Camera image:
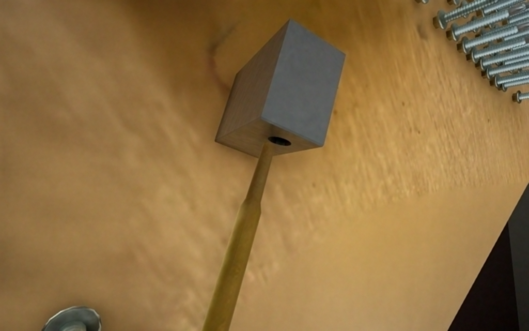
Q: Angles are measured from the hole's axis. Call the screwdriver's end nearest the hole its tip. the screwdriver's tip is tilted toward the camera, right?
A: no
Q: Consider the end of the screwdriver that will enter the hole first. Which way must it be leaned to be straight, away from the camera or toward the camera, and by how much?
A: Toward the camera, 5°
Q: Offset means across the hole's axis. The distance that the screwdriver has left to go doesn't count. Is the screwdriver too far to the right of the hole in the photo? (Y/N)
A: N
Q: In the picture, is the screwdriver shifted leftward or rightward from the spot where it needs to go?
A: It's shifted leftward.
